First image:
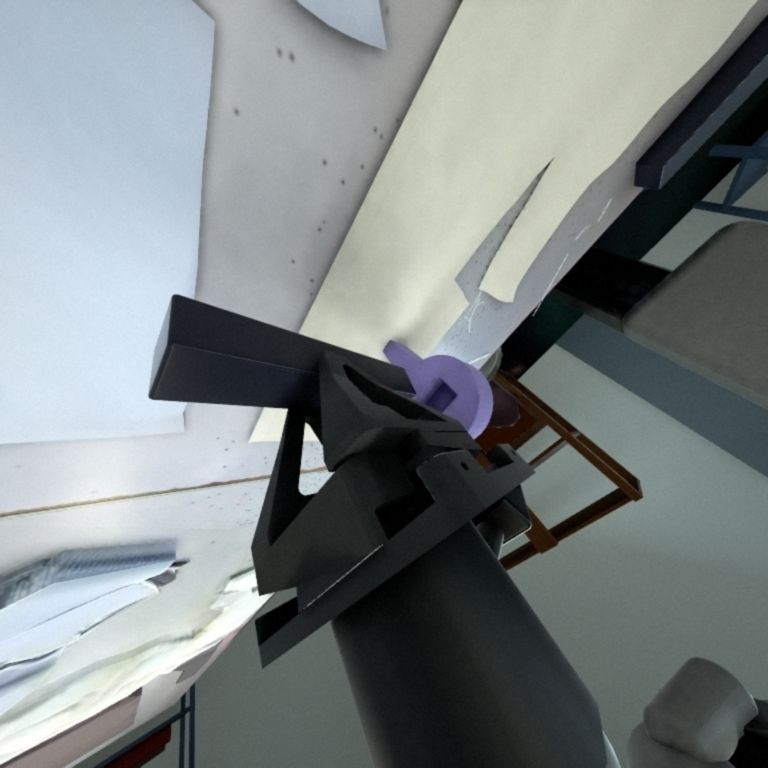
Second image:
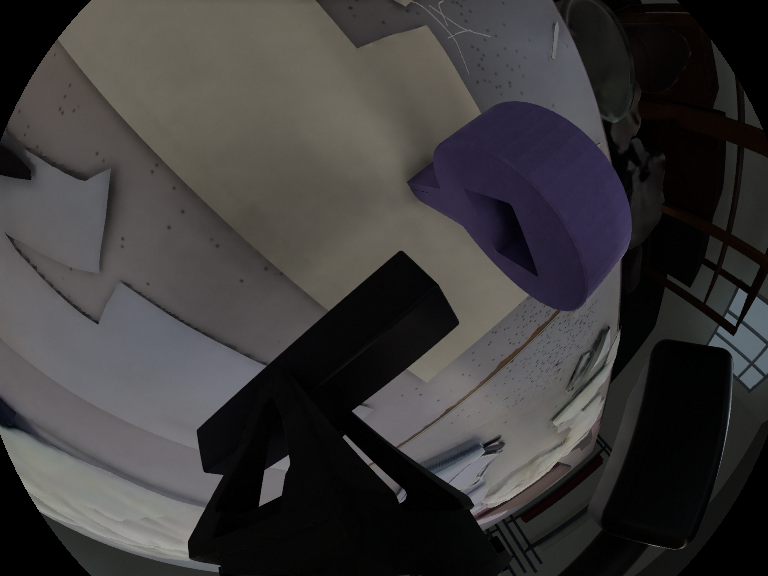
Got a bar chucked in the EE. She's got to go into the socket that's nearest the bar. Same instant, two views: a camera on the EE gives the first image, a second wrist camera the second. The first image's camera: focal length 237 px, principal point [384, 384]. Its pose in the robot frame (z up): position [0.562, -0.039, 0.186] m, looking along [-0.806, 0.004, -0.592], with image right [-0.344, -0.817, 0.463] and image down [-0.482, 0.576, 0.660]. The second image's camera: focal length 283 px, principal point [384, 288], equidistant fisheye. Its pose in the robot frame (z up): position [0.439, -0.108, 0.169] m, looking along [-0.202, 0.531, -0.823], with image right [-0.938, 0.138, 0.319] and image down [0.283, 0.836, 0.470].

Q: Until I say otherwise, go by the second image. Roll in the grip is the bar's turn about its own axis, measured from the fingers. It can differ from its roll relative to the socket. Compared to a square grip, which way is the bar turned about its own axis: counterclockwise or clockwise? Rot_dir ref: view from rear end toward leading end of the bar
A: Clockwise
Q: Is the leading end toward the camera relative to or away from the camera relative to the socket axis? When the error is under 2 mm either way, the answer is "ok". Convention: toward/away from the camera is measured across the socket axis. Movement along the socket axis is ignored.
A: Away
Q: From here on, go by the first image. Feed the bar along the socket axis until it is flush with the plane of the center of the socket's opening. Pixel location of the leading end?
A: [419, 396]
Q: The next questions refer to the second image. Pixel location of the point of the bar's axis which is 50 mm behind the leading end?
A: [344, 362]
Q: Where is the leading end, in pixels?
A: [432, 287]
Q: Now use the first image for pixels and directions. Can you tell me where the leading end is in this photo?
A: [395, 392]
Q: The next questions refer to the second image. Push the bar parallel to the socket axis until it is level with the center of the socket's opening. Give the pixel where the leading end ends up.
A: [490, 237]
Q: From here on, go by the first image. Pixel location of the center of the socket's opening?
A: [434, 399]
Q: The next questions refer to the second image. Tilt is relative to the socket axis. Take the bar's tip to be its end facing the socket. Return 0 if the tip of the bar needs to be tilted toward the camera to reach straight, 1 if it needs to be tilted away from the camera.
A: 0
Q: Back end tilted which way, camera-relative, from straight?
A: Toward the camera.
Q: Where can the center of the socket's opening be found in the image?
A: [502, 232]
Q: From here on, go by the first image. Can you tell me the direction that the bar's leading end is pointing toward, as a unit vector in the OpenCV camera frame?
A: [0.65, 0.14, 0.74]
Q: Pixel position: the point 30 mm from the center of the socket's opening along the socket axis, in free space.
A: [413, 395]
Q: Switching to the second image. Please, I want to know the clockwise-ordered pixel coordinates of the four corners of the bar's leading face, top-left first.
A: [400, 247], [439, 284], [461, 323], [428, 289]
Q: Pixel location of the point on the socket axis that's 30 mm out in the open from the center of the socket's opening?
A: [445, 283]
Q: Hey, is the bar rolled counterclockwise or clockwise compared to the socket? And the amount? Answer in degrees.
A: Clockwise, 15 degrees
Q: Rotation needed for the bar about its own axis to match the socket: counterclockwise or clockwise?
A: Counterclockwise
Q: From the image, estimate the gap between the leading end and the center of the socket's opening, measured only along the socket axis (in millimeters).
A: 33.6 mm
